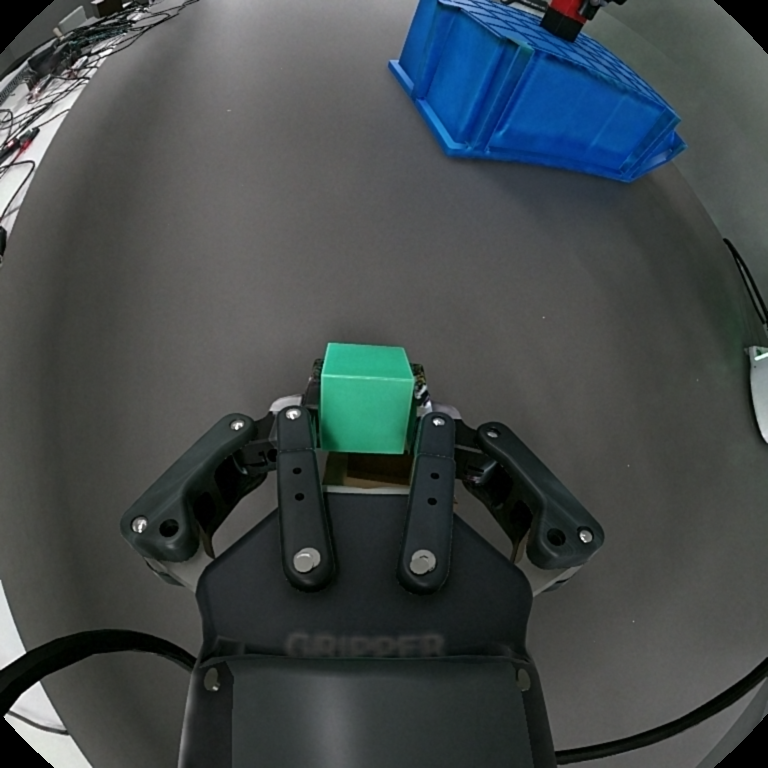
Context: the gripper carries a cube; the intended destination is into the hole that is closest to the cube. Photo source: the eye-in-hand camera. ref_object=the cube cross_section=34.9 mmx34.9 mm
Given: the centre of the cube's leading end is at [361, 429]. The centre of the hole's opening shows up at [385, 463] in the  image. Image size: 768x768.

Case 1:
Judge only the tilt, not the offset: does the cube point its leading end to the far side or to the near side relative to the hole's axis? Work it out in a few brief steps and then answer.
Leading end at [361, 429]
30 mm back along its center line: [366, 370]
If it were straight, that would be at [374, 367]
The difference has a component of 3.1 px to the near side
At about 0.54 px/mm, that's 3.1 / 0.54 = 5.7 mm
Its rear end leans asin(5.7 / 30) = 11° that way, so its leading end points to the far side
So: far side
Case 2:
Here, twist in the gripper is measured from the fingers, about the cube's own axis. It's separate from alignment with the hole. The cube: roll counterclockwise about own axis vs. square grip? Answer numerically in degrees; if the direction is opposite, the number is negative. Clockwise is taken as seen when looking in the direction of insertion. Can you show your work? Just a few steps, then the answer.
Across its leading end, its midline runs from [323, 427] to [399, 431]
Square in the fingers, that would run from [323, 427] to [399, 432]
So it's rolled about 2° counterclockwise
So: +2
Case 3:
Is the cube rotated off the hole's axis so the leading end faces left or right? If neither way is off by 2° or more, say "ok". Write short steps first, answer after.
Leading end at [361, 429]
30 mm back along its center line: [366, 370]
If it were straight, that would be at [374, 367]
The difference has a component of 6.2 px left
At about 2.34 px/mm, that's 6.2 / 2.34 = 2.6 mm
Its rear end leans asin(2.6 / 30) = 5° that way, so its leading end points right
So: right
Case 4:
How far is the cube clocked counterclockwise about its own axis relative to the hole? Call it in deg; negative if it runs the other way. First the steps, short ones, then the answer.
Across its leading end, its midline runs from [323, 427] to [399, 431]
Matched to the hole, that would run from [323, 427] to [399, 432]
So it's rolled about 2° counterclockwise
So: +2
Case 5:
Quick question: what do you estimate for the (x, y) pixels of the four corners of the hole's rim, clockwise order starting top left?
[349, 441], [415, 451], [427, 487], [346, 476]
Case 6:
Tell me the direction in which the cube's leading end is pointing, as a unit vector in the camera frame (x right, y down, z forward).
[-0.10, 0.89, 0.44]
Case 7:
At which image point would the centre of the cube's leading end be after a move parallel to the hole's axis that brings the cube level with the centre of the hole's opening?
[356, 458]
